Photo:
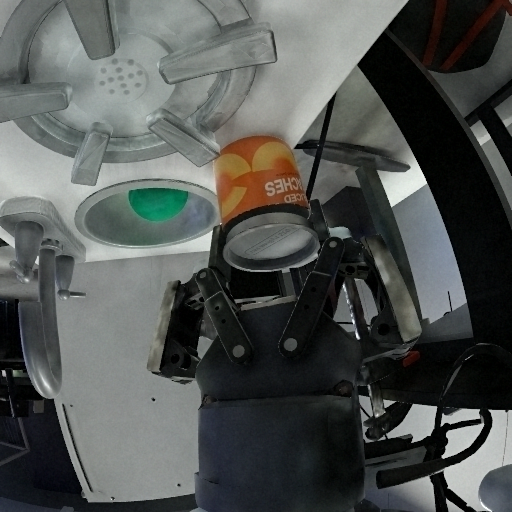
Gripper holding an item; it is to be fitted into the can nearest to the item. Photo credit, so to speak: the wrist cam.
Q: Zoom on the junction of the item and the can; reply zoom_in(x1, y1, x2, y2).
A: zoom_in(210, 140, 370, 300)
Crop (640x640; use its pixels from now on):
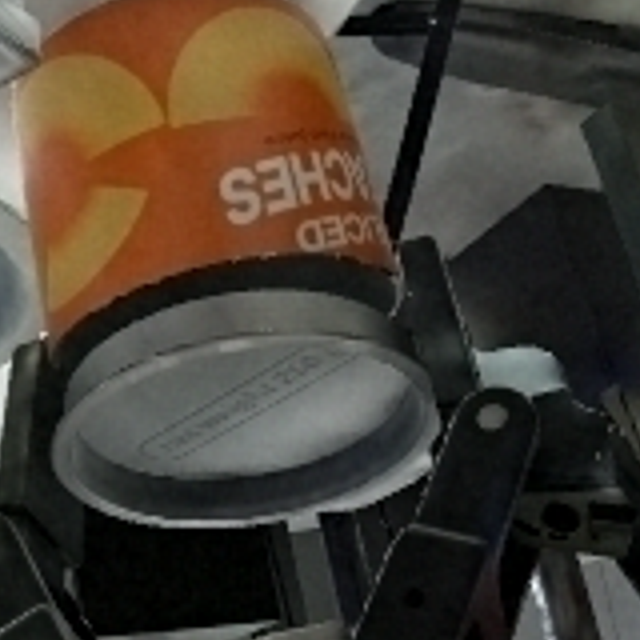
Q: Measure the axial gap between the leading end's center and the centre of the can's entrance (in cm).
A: 1.38
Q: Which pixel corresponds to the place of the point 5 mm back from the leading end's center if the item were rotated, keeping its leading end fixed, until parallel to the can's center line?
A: (249, 424)
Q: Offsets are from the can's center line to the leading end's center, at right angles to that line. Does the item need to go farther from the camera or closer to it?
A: Farther from the camera, by 6.0 mm.
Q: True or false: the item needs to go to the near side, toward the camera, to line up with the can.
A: False
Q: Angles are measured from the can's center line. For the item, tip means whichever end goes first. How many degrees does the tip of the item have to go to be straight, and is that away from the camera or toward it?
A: 13°, toward the camera
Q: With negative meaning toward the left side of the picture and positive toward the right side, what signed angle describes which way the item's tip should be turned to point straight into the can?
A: -3°
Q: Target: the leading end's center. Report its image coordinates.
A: (243, 397)
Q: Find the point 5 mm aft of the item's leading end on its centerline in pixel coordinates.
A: (247, 422)
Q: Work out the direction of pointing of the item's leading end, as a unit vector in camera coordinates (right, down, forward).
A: [-0.11, -0.89, 0.45]
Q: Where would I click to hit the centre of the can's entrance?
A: (229, 334)
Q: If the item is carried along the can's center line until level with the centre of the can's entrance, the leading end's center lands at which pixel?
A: (226, 322)
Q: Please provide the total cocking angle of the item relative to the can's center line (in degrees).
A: 13
